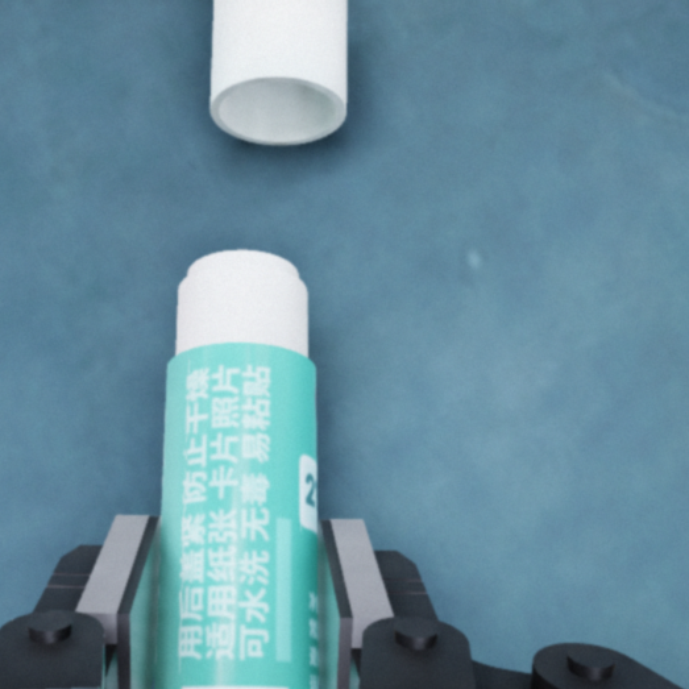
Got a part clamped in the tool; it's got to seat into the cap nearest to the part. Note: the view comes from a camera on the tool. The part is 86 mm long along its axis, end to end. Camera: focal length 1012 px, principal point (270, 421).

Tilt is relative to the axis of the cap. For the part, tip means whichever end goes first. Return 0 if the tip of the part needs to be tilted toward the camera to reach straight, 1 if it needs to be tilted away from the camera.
0
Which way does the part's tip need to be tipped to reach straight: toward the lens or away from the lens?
Toward the lens, by 6°.
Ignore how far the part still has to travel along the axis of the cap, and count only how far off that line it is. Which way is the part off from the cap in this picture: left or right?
left
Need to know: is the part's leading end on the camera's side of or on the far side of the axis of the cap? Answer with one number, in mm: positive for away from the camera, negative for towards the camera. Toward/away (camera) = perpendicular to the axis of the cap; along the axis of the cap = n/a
-10.1
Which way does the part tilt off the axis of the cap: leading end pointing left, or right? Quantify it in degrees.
left, 1 degree
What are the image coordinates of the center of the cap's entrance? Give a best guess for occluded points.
(278, 113)
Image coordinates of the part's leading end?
(243, 275)
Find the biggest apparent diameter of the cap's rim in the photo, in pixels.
117 px
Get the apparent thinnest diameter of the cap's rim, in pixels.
59 px
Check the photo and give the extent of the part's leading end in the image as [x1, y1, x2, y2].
[187, 249, 298, 299]
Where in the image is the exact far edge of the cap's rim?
(276, 142)
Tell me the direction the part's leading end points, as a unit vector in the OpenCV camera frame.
[0.01, -0.95, 0.31]
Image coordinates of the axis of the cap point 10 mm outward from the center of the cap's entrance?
(277, 163)
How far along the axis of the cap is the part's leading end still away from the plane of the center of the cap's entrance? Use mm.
35.3 mm
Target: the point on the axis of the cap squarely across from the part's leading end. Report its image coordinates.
(274, 296)
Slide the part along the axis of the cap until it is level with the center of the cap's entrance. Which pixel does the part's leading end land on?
(248, 83)
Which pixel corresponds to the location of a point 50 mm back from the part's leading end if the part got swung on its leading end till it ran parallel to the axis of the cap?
(235, 578)
